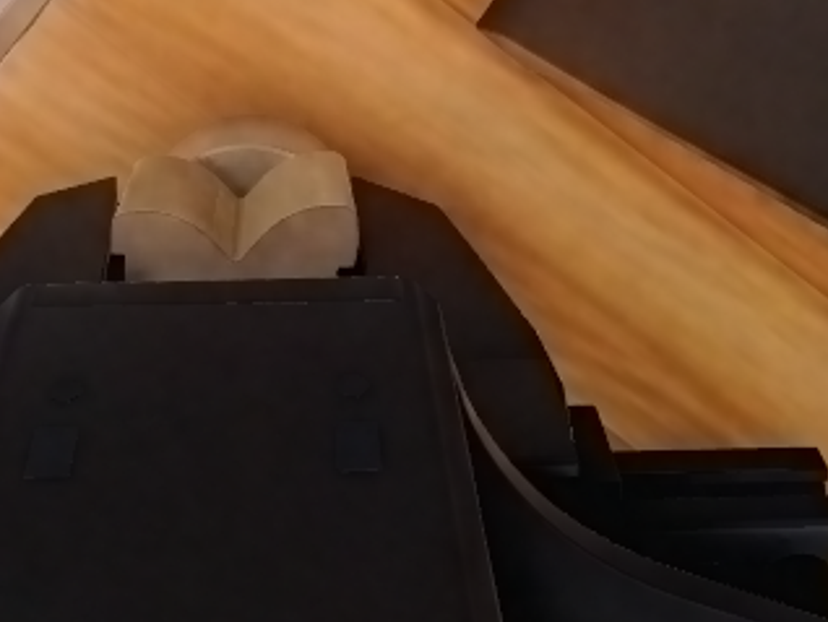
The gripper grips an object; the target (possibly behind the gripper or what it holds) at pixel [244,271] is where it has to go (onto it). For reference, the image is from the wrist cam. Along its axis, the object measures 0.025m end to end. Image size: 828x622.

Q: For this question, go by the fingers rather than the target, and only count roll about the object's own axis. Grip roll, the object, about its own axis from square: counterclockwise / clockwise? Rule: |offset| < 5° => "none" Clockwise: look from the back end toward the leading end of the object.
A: none
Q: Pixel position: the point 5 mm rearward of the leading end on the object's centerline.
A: (241, 274)
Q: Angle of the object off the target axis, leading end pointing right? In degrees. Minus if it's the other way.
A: 0
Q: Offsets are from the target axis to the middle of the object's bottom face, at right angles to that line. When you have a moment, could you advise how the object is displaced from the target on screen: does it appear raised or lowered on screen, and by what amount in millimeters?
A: Raised, 1.9 mm
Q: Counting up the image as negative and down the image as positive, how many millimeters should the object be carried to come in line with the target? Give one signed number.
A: +1.9 mm
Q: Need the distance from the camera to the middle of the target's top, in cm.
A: 18.7 cm
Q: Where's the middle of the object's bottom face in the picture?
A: (242, 261)
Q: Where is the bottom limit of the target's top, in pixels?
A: (243, 401)
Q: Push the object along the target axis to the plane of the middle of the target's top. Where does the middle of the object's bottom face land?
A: (242, 254)
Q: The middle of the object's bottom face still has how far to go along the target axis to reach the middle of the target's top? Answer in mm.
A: Can't tell exactly from nearly end-on: about 0 to 13 mm. A look from the side would settle it.
